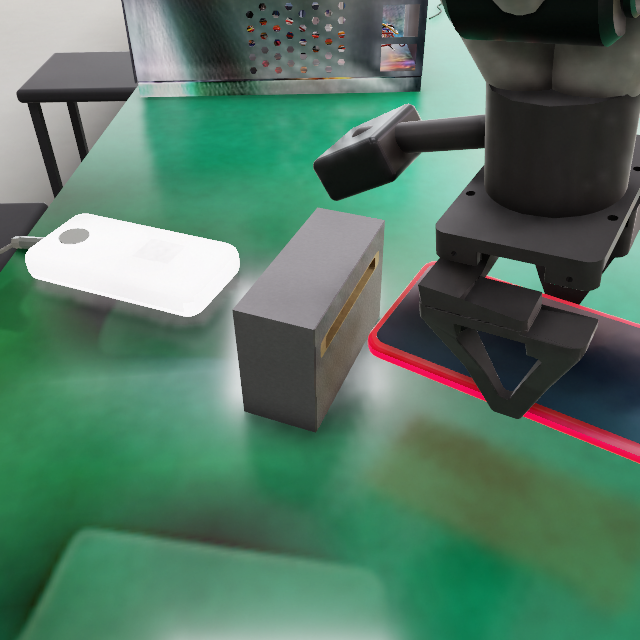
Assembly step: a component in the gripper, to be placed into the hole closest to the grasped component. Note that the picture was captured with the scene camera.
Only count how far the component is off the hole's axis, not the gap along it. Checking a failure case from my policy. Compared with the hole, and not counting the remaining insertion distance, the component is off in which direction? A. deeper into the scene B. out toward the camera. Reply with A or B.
B
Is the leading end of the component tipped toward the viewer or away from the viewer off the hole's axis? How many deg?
Away, 8°
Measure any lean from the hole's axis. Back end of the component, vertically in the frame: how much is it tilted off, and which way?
7°, down
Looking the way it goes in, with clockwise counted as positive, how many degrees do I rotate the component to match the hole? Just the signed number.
+6
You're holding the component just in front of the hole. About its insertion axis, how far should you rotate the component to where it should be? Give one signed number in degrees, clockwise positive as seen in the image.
+6°
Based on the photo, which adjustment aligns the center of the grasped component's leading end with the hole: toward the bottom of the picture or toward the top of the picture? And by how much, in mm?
Down, 4.5 mm
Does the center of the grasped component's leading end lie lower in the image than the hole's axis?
No
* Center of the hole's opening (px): [352, 299]
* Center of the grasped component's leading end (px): [397, 301]
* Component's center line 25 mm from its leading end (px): [438, 315]
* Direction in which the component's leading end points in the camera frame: [-0.84, -0.33, 0.42]
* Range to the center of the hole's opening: 38.7 cm
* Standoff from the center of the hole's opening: 26.9 mm
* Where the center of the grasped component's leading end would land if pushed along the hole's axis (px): [352, 291]
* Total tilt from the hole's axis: 11°
